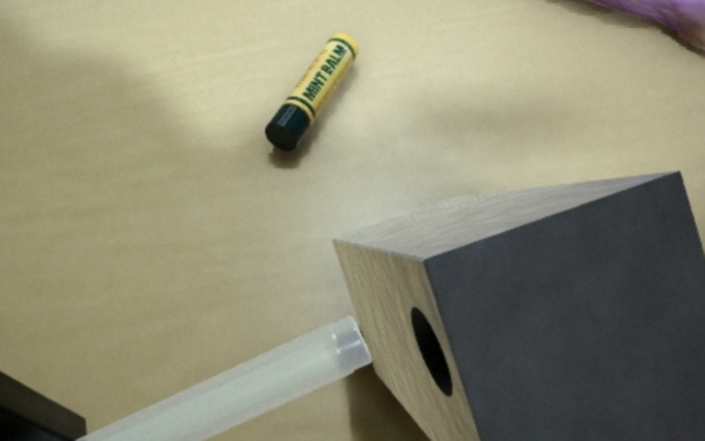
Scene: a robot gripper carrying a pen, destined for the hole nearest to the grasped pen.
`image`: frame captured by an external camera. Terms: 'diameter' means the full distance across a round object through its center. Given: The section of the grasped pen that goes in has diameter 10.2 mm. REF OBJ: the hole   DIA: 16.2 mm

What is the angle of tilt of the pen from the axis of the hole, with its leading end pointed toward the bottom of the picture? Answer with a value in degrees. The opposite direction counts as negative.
-4.6
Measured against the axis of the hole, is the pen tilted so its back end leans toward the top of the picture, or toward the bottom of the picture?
down
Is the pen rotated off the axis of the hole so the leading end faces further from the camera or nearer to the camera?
nearer
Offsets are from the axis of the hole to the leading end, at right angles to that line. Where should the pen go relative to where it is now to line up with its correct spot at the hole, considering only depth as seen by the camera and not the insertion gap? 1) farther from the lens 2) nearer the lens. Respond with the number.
2
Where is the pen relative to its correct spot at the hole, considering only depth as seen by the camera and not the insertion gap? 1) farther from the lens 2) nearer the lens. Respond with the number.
1
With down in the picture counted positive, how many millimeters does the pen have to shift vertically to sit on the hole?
6.2 mm
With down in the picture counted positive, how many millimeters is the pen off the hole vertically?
-6.2 mm
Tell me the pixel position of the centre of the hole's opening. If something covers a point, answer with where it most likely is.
(430, 351)
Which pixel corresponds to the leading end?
(362, 338)
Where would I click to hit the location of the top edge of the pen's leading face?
(351, 315)
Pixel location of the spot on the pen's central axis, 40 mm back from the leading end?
(175, 423)
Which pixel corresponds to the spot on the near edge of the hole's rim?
(441, 348)
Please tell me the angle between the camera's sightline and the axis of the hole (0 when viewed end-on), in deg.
77.2°
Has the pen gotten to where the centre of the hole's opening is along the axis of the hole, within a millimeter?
no
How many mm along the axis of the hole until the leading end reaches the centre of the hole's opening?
9.5 mm
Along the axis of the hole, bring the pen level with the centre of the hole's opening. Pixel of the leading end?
(408, 321)
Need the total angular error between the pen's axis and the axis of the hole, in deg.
10.8°
